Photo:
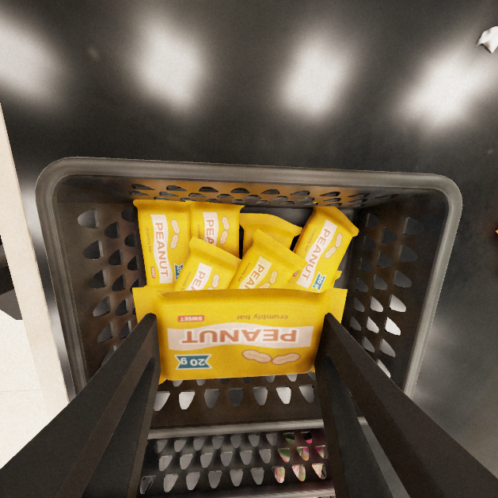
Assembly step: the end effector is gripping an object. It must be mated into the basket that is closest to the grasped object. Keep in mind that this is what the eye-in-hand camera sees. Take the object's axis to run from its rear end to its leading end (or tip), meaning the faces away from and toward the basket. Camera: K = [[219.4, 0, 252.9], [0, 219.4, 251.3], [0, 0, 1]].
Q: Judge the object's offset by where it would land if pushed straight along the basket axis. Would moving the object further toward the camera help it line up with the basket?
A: No
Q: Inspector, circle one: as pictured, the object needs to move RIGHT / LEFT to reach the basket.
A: Right
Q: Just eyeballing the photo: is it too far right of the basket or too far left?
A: It's too far left.
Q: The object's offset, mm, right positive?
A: -9 mm
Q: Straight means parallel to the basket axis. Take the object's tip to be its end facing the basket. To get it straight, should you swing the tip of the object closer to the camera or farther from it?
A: farther
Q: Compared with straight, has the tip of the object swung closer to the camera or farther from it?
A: closer
